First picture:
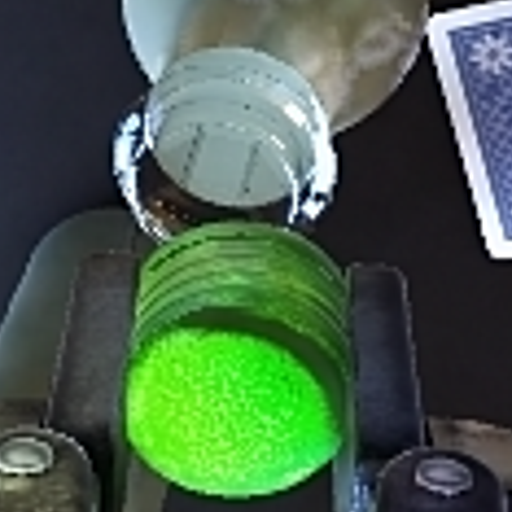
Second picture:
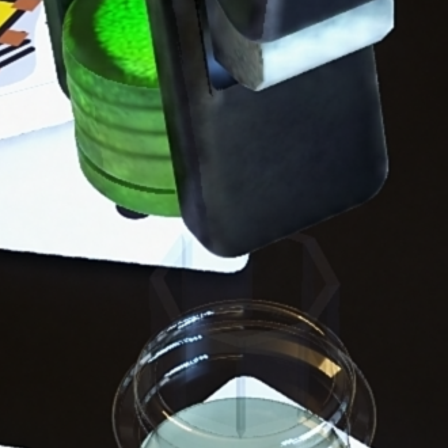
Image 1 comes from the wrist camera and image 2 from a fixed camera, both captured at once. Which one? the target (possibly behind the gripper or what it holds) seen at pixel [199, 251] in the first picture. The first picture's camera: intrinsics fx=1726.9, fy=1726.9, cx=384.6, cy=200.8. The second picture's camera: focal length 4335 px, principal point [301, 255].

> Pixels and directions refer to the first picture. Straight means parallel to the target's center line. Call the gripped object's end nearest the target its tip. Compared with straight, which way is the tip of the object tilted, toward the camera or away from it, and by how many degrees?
Away from the camera, 4°

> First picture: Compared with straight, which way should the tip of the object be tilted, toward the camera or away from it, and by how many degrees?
Toward the camera, 4°

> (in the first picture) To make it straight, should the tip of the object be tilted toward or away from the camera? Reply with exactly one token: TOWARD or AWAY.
TOWARD

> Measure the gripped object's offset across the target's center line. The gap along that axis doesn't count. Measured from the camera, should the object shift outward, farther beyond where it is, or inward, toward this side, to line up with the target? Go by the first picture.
Outward

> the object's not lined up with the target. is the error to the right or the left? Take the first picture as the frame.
to the right

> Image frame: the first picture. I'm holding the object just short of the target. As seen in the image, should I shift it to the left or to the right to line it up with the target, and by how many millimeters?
To the left, 6.7 mm

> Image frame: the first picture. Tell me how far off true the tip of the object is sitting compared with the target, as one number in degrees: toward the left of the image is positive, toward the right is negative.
6°

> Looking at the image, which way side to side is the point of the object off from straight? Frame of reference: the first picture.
Left

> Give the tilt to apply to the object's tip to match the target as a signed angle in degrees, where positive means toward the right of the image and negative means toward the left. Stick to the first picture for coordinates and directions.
+6°
